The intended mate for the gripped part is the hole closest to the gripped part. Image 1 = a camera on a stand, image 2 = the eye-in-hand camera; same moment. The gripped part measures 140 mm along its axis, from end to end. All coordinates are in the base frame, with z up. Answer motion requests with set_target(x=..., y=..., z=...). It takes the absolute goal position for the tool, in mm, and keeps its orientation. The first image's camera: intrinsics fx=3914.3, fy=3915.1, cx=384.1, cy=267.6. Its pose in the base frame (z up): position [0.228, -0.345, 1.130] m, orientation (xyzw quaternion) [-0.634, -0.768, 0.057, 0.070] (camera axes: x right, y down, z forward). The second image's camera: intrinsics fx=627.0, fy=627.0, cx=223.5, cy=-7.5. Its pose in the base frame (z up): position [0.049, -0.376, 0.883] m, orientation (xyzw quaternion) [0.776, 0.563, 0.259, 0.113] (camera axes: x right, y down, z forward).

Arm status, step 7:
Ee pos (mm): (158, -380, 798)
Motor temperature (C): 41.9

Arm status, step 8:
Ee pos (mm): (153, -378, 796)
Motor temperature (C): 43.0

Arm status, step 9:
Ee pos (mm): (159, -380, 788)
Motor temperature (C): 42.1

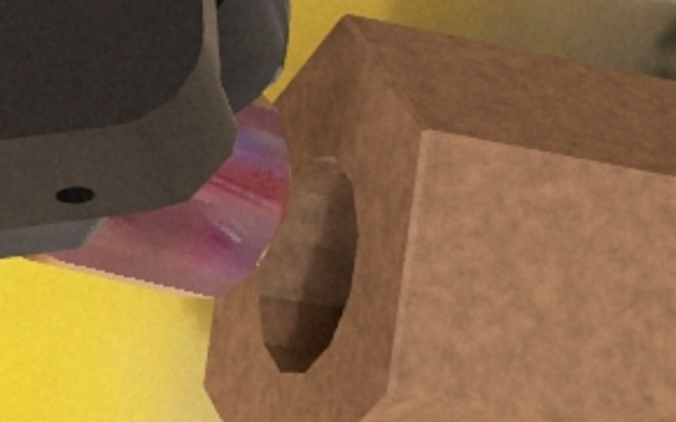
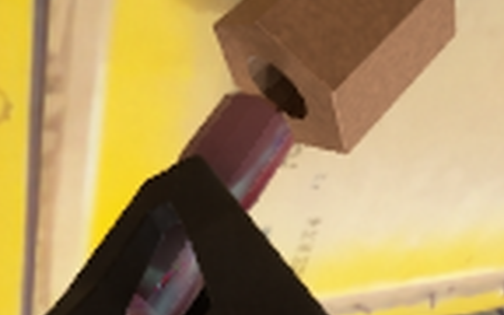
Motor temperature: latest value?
42.1 C

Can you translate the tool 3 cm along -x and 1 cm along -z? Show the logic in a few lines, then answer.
Now at (159, -380, 788)
Move by (-30, 0, -10)
x: 159 - 30 = 129
y: -380 + 0 = -380
z: 788 - 10 = 778
Final answer: set_target(x=129, y=-380, z=778)

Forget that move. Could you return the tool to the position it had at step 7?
set_target(x=158, y=-380, z=798)
